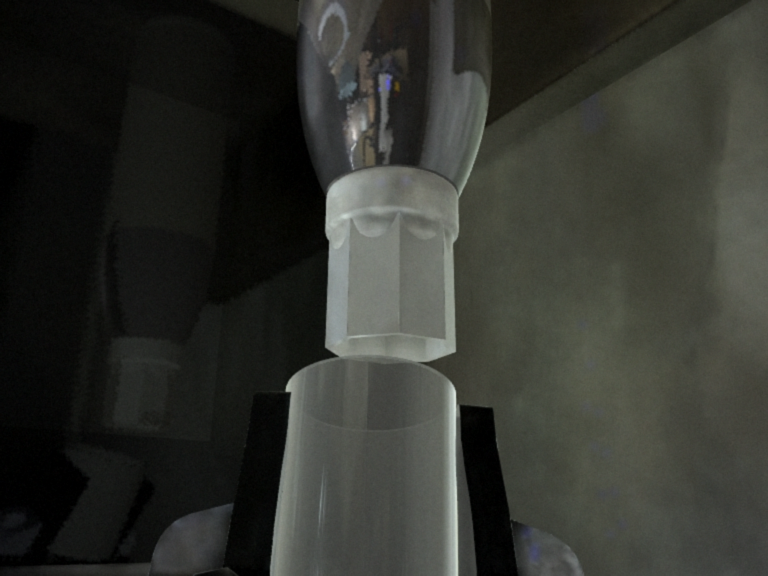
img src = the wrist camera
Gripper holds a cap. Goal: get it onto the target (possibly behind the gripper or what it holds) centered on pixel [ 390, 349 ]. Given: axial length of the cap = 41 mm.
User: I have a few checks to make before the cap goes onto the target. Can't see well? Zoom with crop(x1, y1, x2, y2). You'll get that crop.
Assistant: crop(140, 166, 550, 576)
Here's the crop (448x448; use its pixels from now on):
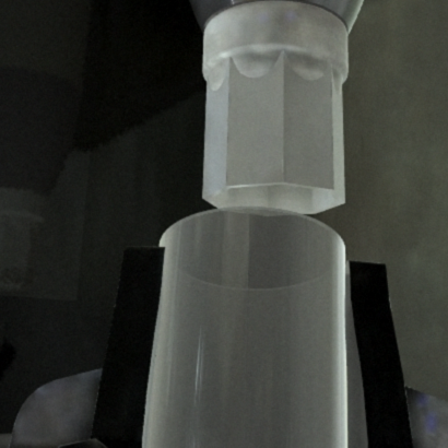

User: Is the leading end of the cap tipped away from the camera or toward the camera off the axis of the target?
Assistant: Away

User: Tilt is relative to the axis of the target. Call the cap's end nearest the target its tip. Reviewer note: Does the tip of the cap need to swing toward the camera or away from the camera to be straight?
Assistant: The tip needs to swing 17° toward the camera.

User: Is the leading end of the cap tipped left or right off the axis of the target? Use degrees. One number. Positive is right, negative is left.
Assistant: 1

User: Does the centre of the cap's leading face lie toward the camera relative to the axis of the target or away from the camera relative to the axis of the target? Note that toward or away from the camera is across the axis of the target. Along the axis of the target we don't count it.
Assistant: Toward

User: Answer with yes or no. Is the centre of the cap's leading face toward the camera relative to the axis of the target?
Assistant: Yes

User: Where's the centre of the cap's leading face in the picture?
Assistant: (252, 252)

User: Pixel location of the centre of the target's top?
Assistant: (273, 200)

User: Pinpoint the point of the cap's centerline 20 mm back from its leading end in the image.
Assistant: (248, 355)

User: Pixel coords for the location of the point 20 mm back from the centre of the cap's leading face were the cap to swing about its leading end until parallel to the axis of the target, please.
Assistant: (250, 361)

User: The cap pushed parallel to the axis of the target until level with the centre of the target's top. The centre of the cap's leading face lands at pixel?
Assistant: (253, 189)
